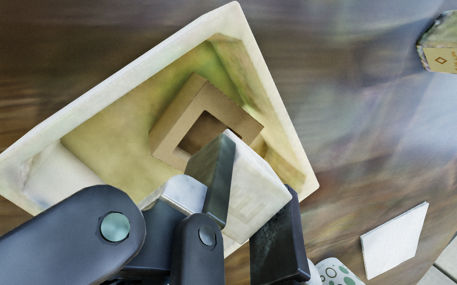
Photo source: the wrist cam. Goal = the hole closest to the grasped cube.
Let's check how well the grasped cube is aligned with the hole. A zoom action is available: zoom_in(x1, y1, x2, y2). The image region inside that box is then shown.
zoom_in(140, 70, 300, 230)
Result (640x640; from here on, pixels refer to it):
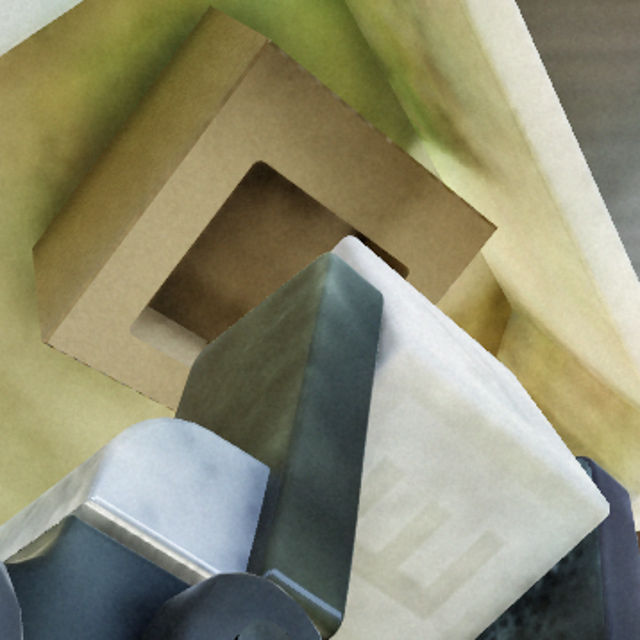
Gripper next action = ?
Swing the grasped cube's rear end 9° right, pivoting on its leading end. Roll it 4° counterclockwise, as seen from its rear end. Shift the grasped cube 1.5 mm left. Then push it straight in.
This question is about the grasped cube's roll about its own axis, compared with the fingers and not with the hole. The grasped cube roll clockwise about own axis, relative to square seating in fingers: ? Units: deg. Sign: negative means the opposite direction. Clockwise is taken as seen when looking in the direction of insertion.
0
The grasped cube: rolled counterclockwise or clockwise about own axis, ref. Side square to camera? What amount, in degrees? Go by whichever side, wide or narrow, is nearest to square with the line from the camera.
counterclockwise, 28°
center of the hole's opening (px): (275,299)
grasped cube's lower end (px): (351,391)
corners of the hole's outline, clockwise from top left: (258,157), (412,270), (290,424), (126,331)
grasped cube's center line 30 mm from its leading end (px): (408,540)
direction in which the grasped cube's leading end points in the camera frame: [-0.18, -0.37, 0.91]
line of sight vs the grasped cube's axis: 30°
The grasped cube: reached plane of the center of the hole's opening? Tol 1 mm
no
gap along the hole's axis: 30.5 mm
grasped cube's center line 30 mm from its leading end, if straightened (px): (455,538)
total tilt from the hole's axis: 9°
